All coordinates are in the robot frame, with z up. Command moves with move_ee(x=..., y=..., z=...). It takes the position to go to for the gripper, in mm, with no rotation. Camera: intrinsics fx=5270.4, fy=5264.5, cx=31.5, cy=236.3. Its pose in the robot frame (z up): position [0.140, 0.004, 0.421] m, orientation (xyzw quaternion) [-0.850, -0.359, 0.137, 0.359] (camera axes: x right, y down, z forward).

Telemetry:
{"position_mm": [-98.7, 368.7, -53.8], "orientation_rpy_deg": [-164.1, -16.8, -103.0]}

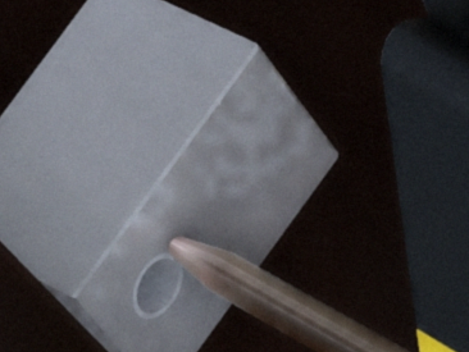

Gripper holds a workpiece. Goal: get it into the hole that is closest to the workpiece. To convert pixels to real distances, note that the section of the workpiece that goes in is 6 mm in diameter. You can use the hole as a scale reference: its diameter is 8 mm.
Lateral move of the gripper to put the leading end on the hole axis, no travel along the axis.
move_ee(x=-97.5, y=365.8, z=-59.4)
